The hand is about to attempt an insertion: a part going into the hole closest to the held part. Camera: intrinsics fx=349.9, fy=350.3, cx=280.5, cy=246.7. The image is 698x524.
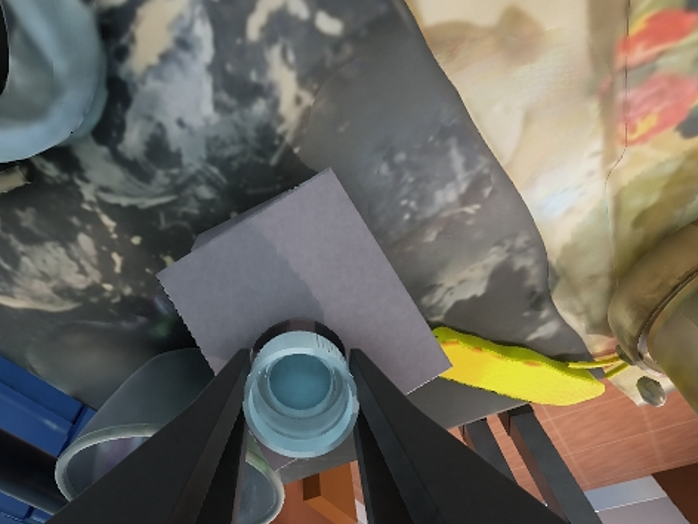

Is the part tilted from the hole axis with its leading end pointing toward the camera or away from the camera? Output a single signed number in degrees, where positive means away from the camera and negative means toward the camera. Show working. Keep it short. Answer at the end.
If it were straight, the part would be seen about 20° from end-on
It's seen about 26° from end-on
Its tail end leans 26 - 20 = 6° away from the camera, so its leading end points toward the camera
Answer: -6
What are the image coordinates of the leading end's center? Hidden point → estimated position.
[299, 376]
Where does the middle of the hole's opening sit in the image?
[298, 369]
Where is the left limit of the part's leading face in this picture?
[252, 376]
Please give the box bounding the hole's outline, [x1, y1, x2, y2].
[248, 318, 349, 420]
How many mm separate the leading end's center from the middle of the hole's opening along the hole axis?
5.4 mm
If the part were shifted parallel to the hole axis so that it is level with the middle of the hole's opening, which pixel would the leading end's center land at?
[299, 369]
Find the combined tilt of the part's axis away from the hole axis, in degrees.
6°
